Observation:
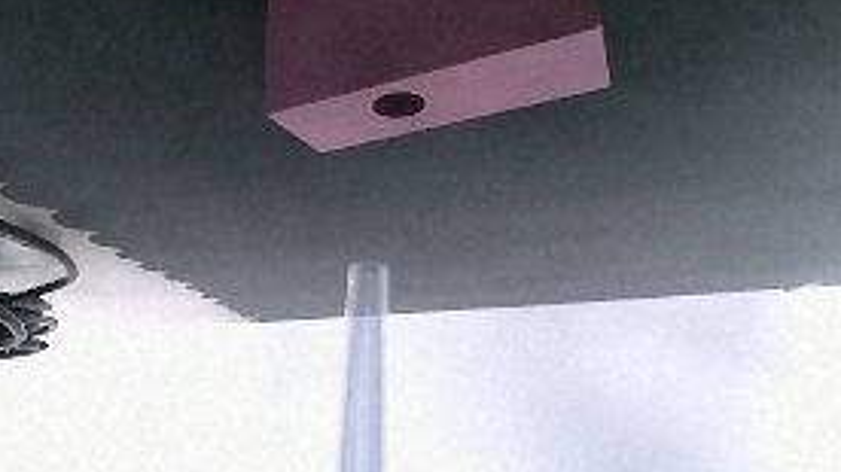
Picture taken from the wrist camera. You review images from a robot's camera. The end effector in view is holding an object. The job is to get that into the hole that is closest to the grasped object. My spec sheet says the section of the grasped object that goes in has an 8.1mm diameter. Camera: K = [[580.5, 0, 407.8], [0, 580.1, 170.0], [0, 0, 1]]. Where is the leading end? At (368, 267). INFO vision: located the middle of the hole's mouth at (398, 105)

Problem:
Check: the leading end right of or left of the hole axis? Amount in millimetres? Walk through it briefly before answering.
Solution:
Leading end at (368, 267), hole at (398, 105)
Gap along the axis ≈ 33.2 mm
Pushed straight in, it lands at (362, 85)
Its miss has a component of 35.7 px left
Scale that way ≈ 5.35 px/mm
Offset = 35.7 / 5.35 = 6.7 mm
Answer: left, 6.7 mm
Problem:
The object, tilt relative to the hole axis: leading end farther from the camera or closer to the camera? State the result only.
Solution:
farther
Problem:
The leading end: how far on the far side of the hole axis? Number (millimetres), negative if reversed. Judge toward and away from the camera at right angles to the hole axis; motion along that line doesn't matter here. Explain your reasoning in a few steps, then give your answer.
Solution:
Leading end at (368, 267), hole at (398, 105)
Gap along the axis ≈ 33.2 mm
Pushed straight in, it lands at (362, 85)
Its miss has a component of 21.7 px closer to the camera
Scale that way ≈ 2.63 px/mm
Offset = 21.7 / 2.63 = 8.3 mm
Answer: -8.3
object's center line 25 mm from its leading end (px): (362, 439)
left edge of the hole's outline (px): (371, 106)
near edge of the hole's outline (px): (399, 92)
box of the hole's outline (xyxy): [372, 92, 425, 117]
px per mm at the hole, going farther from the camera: 2.5
